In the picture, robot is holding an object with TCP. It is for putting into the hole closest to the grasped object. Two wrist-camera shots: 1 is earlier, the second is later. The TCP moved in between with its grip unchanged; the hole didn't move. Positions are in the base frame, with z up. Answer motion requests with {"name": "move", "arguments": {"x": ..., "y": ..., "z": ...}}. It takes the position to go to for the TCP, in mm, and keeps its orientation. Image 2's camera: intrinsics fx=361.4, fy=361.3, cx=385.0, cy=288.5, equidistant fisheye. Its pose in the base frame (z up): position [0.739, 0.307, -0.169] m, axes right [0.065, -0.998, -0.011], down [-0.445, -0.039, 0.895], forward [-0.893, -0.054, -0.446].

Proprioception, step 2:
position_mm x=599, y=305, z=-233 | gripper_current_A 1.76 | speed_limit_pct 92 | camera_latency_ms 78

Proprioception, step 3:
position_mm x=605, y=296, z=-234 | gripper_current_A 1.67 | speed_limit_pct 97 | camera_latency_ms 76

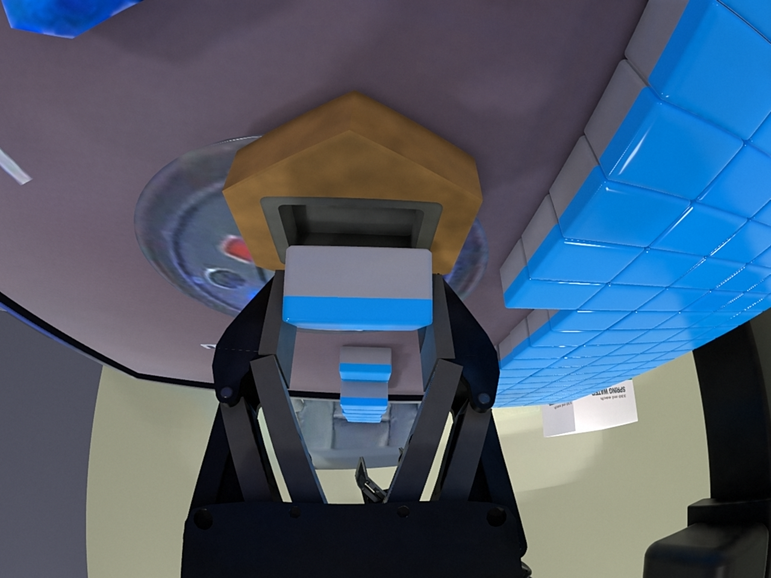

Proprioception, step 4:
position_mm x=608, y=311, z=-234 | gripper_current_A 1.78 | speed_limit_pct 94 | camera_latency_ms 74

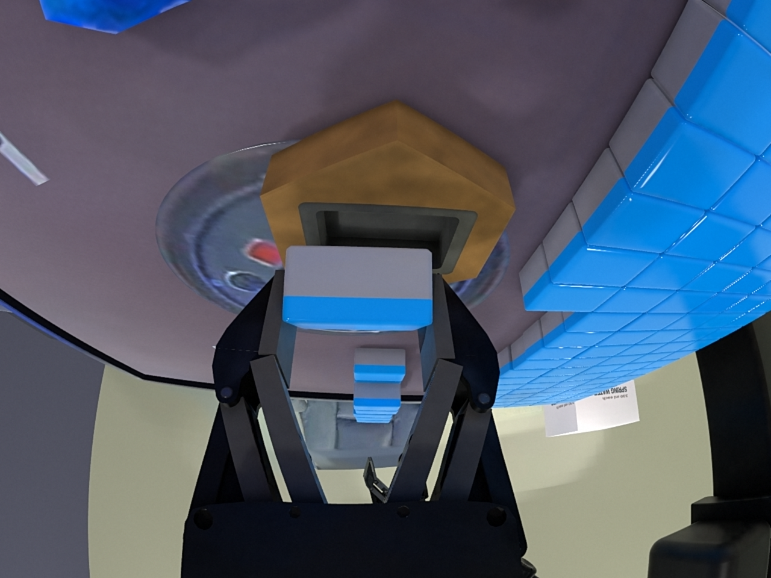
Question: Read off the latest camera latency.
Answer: 74 ms
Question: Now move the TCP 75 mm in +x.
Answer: {"name": "move", "arguments": {"x": 683, "y": 311, "z": -234}}
